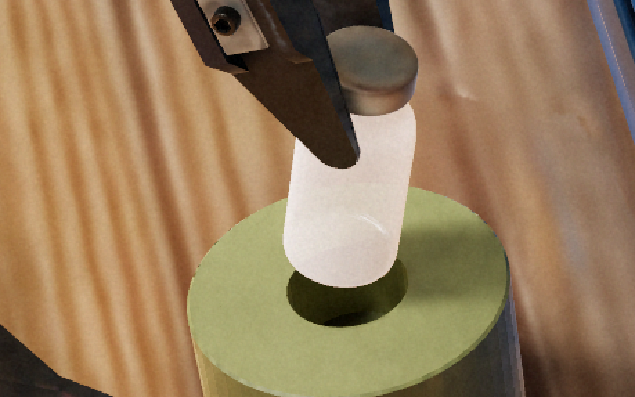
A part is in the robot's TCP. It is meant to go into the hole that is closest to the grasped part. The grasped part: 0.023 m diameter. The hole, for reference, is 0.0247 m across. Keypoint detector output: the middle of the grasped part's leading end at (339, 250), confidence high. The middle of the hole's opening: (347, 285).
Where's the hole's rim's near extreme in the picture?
(354, 326)
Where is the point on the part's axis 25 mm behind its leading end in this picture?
(352, 160)
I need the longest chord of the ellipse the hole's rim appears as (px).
124
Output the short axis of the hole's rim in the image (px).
81
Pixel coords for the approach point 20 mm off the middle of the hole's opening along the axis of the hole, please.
(335, 210)
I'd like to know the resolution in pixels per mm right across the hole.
5.0
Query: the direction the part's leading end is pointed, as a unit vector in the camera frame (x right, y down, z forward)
[-0.10, 0.73, 0.68]
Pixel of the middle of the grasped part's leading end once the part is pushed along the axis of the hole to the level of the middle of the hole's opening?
(342, 271)
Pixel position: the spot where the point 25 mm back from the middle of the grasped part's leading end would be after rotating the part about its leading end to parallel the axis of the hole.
(323, 155)
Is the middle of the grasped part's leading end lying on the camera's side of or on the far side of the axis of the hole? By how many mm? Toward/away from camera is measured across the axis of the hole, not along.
4.5 mm to the far side
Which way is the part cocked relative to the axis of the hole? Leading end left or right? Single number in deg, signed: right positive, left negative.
-13
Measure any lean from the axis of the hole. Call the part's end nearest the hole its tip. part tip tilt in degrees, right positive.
-13
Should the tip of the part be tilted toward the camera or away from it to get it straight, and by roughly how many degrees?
Toward the camera, 5°
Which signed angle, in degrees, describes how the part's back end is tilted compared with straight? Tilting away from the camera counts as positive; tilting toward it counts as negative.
-5°
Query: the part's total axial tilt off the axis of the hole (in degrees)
14
